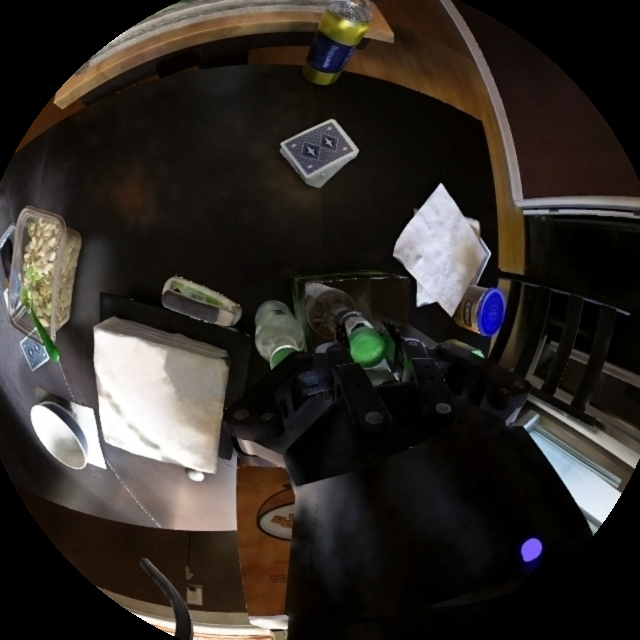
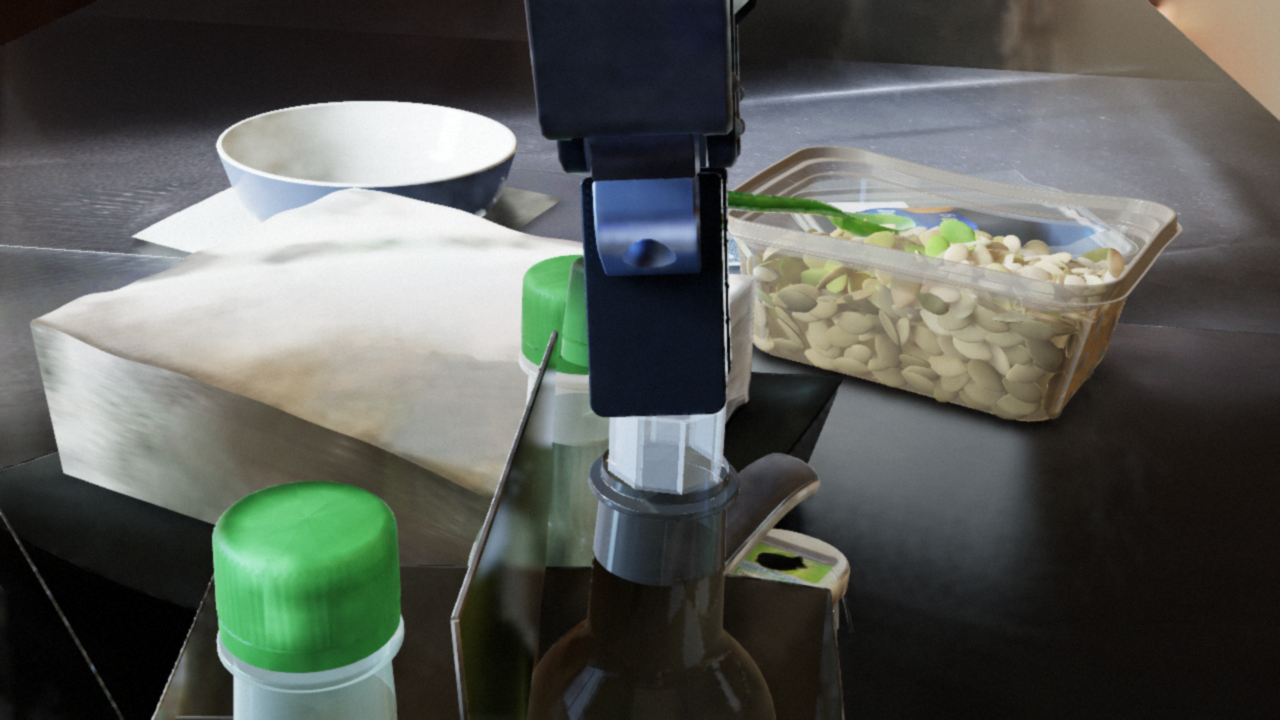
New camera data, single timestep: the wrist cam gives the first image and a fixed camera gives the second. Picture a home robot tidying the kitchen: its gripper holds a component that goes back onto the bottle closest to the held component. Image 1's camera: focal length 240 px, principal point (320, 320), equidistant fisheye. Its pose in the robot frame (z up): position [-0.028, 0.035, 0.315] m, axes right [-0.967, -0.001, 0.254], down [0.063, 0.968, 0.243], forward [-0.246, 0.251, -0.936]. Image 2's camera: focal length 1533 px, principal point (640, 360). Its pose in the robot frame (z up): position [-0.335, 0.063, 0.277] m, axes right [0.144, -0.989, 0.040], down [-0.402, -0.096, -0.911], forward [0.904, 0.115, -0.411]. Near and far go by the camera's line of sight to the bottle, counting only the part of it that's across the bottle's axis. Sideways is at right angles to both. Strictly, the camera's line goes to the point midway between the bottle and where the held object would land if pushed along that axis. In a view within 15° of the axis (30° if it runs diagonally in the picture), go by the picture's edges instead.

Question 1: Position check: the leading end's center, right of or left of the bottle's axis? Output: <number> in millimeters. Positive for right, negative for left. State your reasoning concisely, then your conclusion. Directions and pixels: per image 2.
Leading end at (635, 363), bottle at (669, 397)
Gap along the axis ≈ 5.6 mm
Pushed straight on, it lands at (634, 392)
Its miss has a component of 34.5 px left
Scale that way ≈ 5.83 px/mm
Offset = 34.5 / 5.83 = 5.9 mm
=> -5.9
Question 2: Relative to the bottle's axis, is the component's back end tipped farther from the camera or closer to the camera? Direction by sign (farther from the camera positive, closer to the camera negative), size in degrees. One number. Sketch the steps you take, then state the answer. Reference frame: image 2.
Leading end at (635, 363)
10 mm back along its center line: (642, 305)
If it were straight, that would be at (638, 309)
The difference has a component of 5.7 px farther from the camera
At about 2.25 px/mm, that's 5.7 / 2.25 = 2.5 mm
Its back end leans asin(2.5 / 10) = 14° that way, so its leading end points closer to the camera
=> 14
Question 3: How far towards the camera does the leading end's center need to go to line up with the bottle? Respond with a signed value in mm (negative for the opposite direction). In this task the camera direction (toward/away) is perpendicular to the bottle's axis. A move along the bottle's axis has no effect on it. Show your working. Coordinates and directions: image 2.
Image 2: leading end at (635, 363), bottle at (669, 397)
Image 1: leading end at (363, 344), bottle at (361, 333)
Let g be the gap along the axis, d the offset away from image 2's camera, and s the offset to the right in image 2
s ≈ -5.9 mm
In image 2 it looks 5.5 mm out along the axis: 0.9 g + 0.43 d + 0.01 s = 5.5
In image 1 it looks 5.6 mm out along the axis: 0.5 g - 0.63 d - 0.59 s = 5.6
Solving: g = 5.6 mm, d = 1.1 mm
=> 1.1
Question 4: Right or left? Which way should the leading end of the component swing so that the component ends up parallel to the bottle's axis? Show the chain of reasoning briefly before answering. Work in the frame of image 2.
Leading end at (635, 363)
10 mm back along its center line: (642, 305)
If it were straight, that would be at (638, 309)
The difference has a component of 3.5 px right
At about 5.93 px/mm, that's 3.5 / 5.93 = 0.6 mm
Its back end leans asin(0.6 / 10) = 3° that way, so its leading end points left
=> right
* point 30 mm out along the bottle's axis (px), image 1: (380, 348)
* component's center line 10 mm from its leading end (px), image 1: (366, 348)
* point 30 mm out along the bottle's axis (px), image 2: (677, 231)
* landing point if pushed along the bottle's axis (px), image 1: (360, 341)
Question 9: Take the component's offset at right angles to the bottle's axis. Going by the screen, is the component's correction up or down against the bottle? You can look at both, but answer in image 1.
The correction is up on the screen.
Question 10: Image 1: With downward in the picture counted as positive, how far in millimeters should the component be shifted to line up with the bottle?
-4.9 mm
